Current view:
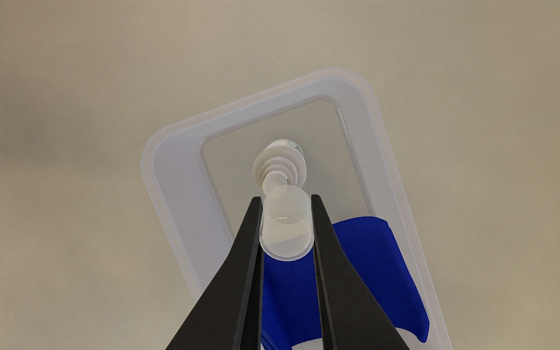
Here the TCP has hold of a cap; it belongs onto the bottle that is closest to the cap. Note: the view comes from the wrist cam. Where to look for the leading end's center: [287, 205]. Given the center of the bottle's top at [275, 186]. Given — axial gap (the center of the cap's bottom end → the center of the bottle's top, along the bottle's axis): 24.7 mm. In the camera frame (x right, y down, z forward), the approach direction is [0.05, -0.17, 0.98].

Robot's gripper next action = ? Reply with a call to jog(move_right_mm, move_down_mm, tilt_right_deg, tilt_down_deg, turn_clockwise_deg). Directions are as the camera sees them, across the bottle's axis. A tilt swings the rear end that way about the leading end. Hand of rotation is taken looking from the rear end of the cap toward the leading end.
jog(-7.3, -3.6, -1, -14, 0)
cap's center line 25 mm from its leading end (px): [286, 237]
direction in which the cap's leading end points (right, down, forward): [0.03, -0.40, 0.92]
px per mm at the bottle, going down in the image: 1.9
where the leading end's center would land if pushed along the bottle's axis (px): [288, 193]
